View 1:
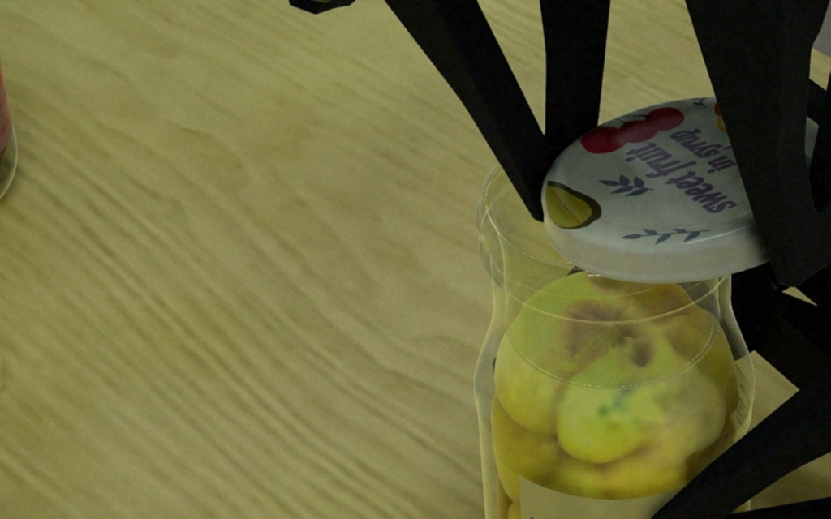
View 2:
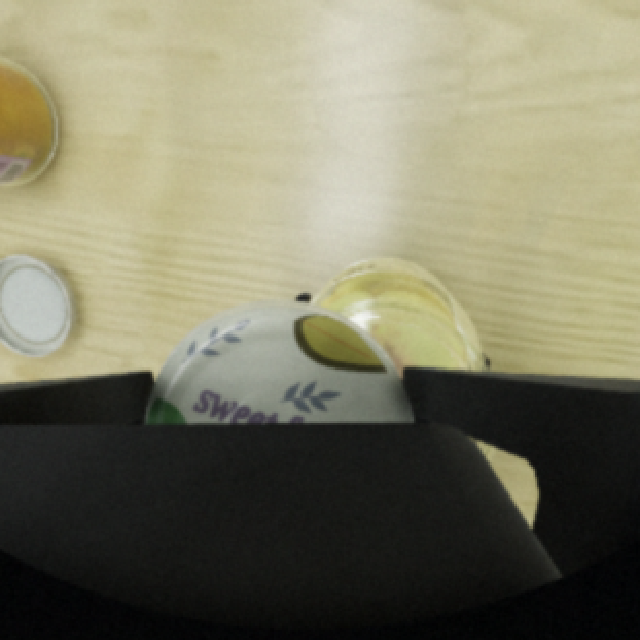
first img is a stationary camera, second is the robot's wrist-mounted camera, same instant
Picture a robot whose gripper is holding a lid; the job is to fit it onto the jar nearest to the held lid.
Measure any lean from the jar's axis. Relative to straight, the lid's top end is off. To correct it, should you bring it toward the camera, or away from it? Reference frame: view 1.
toward
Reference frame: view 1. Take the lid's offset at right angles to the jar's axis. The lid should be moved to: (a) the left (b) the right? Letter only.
a
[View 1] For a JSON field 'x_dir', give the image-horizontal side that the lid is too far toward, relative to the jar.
right
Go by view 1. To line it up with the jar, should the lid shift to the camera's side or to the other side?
the other side
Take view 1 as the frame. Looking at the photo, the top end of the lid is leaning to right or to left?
left
